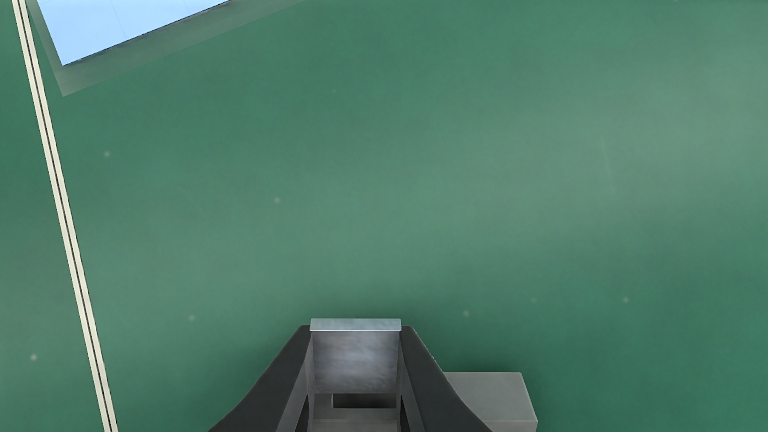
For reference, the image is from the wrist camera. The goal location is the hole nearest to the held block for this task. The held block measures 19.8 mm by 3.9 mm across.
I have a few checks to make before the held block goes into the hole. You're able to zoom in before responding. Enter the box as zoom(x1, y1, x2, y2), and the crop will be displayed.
zoom(240, 200, 470, 430)
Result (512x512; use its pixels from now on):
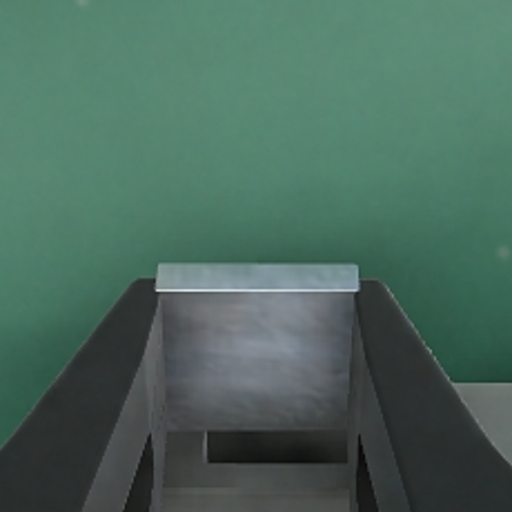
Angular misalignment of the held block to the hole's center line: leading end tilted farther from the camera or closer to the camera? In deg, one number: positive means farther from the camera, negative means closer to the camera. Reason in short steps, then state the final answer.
If it were straight, the held block would be seen about 42° from end-on
It's seen about 40° from end-on
Its rear end leans 42 - 40 = 2° closer to the camera, so its leading end points farther from the camera
Answer: 2
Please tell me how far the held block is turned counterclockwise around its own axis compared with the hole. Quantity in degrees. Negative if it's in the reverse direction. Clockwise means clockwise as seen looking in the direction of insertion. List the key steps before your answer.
Across its leading end, its midline runs from x=165, y=416 to x=350, y=415
Matched to the hole, that would run from x=165, y=415 to x=350, y=417
So it's rolled about 1° counterclockwise
Answer: 1
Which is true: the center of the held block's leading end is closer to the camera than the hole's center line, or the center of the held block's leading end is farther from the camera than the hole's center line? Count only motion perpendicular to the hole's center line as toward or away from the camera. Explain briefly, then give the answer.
Leading end at x=258, y=416, hole at x=306, y=441
Gap along the axis ≈ 1.2 mm
Pushed straight in, it lands at x=258, y=424
Its miss has a component of 18.3 px farther from the camera
Scale that way ≈ 7.48 px/mm
Offset = 18.3 / 7.48 = 2.4 mm
Answer: Farther
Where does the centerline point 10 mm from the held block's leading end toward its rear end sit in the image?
x=257, y=349
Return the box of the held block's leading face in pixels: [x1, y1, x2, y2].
[163, 401, 351, 431]
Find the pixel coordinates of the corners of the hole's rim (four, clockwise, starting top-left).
x=205, y=420, x=405, y=421, x=410, y=464, x=201, y=463
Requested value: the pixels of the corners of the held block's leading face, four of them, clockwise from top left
x=166, y=402, x=349, y=401, x=351, y=430, x=163, y=431
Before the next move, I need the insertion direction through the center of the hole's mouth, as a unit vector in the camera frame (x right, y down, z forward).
[-0.02, 0.88, 0.47]
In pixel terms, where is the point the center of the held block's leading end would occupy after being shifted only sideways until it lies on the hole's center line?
x=306, y=433
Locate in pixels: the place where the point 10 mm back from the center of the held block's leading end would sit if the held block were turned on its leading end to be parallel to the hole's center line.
x=257, y=346
